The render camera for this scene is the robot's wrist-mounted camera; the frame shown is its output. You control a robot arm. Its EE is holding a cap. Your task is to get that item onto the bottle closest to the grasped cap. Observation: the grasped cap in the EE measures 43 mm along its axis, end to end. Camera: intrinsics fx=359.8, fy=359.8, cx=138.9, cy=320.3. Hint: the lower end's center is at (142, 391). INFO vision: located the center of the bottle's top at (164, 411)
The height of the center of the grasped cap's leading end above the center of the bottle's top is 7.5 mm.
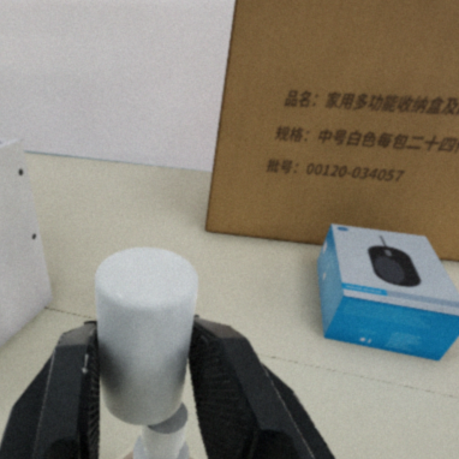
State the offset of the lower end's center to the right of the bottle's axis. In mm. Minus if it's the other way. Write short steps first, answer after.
Lower end at (142, 391), bottle at (164, 411)
Gap along the axis ≈ 7.5 mm
Pushed straight on, it lands at (141, 406)
Its miss has a component of 23.2 px left
Scale that way ≈ 3.24 px/mm
Offset = 23.2 / 3.24 = 7.2 mm
Answer: -7.2
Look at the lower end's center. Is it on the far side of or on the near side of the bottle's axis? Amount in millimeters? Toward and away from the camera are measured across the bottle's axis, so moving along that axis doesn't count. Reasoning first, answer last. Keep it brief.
Lower end at (142, 391), bottle at (164, 411)
Gap along the axis ≈ 7.5 mm
Pushed straight on, it lands at (141, 406)
Its miss has a component of 3.8 px to the far side
Scale that way ≈ 2.72 px/mm
Offset = 3.8 / 2.72 = 1.4 mm
Answer: far side, 1.4 mm
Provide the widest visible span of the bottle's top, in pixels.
48 px
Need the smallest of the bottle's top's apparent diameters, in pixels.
39 px
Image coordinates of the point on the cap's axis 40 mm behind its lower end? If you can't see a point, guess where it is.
(146, 279)
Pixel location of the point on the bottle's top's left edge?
(141, 409)
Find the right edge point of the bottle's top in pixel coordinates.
(188, 412)
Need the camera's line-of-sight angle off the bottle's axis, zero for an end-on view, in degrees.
35°
